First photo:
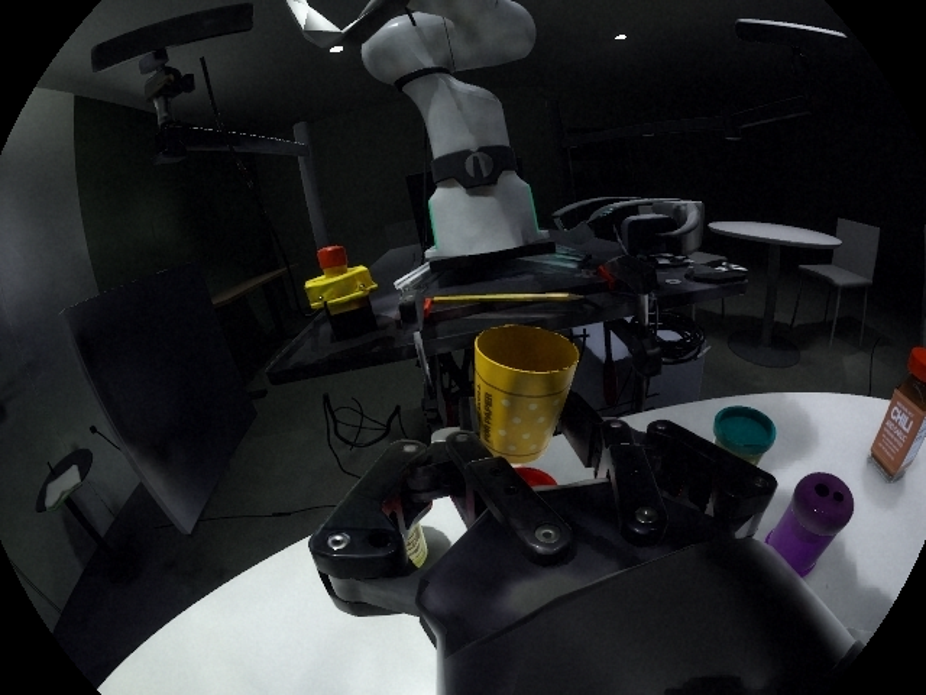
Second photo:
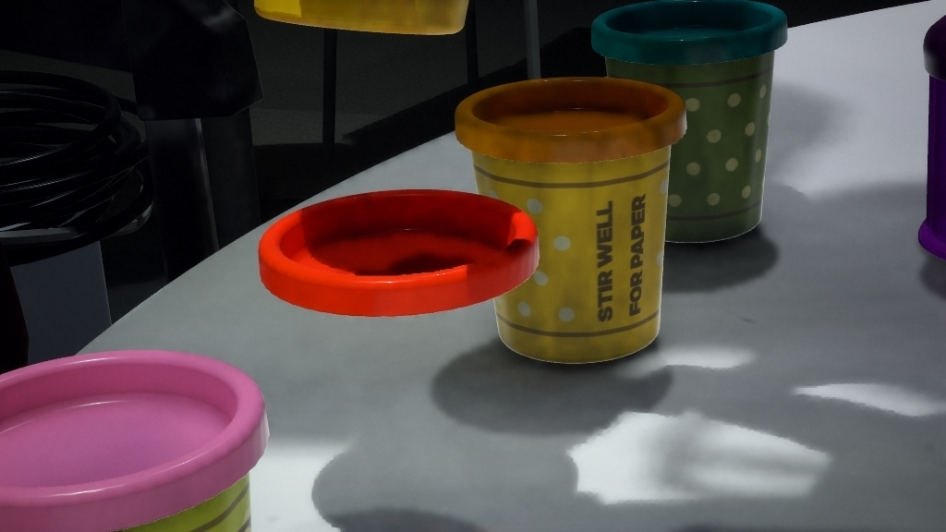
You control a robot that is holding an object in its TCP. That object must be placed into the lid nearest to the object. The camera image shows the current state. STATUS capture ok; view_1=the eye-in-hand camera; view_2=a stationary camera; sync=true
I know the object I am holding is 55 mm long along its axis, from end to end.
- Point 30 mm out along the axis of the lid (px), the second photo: (385, 72)
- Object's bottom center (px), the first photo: (512, 440)
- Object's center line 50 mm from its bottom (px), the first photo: (526, 356)

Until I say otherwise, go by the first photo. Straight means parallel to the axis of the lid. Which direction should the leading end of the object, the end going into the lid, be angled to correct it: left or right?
right

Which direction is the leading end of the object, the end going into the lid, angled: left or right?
left
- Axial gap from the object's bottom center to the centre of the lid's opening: 38 mm
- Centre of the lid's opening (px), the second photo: (398, 232)

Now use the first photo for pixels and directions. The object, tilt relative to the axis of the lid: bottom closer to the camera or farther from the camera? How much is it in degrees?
Farther, 3.0°

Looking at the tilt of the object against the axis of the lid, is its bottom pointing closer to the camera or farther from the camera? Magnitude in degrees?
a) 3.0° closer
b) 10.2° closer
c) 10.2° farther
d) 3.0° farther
d
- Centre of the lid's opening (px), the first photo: (516, 496)
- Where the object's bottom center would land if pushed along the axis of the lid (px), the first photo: (518, 489)
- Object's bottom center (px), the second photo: (358, 25)

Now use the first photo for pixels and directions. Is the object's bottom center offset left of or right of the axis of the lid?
Right

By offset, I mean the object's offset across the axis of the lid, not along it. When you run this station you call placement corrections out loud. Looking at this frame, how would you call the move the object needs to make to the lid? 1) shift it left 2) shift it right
1
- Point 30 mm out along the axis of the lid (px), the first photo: (512, 459)

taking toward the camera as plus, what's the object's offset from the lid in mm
-6 mm

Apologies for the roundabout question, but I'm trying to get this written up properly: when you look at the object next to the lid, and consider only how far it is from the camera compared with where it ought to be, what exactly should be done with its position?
Move it closer to the camera
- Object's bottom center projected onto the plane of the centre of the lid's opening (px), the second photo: (374, 226)

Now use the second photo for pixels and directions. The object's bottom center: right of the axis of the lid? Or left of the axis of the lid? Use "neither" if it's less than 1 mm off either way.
Left
